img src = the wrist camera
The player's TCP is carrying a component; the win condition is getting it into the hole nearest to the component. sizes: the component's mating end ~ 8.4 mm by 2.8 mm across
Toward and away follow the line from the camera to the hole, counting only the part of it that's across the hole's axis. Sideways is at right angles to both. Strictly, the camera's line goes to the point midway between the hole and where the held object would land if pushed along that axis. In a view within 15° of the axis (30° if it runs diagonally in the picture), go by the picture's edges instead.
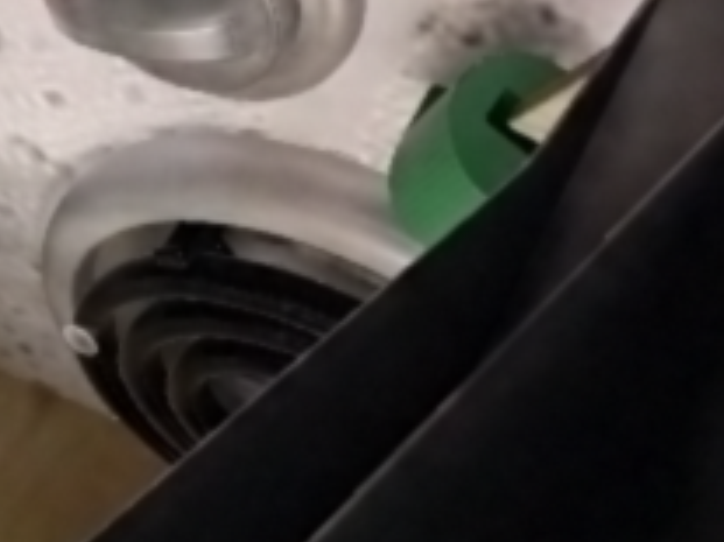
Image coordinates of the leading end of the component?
[536, 129]

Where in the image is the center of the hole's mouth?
[529, 131]

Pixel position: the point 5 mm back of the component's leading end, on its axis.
[552, 121]

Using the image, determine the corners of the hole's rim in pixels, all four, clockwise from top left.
[505, 86], [574, 141], [554, 176], [483, 119]

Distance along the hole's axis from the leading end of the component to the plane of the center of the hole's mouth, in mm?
1.4 mm

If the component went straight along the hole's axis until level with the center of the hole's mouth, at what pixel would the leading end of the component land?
[532, 133]

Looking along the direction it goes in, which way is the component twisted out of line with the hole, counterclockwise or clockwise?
It's twisted 10° counterclockwise out of line.

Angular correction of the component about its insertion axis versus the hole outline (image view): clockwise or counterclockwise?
clockwise

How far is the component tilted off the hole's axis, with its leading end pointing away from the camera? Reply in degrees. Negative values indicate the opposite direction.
+8

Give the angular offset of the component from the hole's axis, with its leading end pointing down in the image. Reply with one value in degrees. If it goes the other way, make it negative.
-3
